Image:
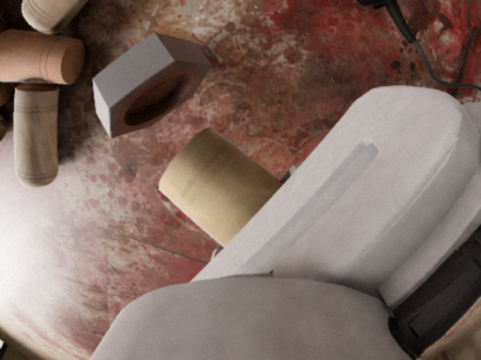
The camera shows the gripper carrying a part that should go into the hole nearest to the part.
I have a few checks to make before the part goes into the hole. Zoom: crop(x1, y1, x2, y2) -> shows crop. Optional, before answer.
crop(90, 30, 320, 260)
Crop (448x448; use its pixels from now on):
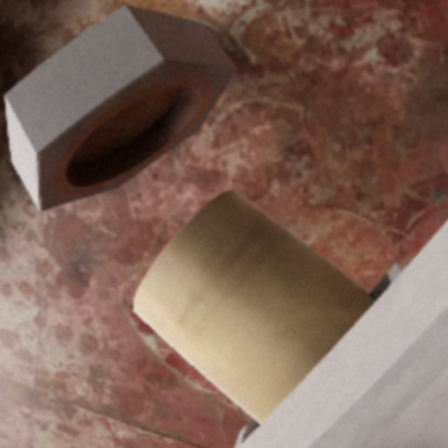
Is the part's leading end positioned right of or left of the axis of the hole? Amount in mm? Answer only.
7 mm left
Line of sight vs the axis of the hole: 69.4°
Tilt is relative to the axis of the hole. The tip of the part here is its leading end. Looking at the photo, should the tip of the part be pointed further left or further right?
It should be pointed further right.
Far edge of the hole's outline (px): (146, 159)
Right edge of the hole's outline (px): (200, 97)
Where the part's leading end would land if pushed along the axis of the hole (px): (118, 149)
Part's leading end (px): (184, 250)
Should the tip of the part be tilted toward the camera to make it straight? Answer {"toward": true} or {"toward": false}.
{"toward": true}
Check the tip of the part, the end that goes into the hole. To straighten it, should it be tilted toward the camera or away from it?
Toward the camera
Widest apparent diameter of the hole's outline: 158 px
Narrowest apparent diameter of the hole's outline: 55 px
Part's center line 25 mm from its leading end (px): (237, 295)
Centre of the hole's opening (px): (134, 139)
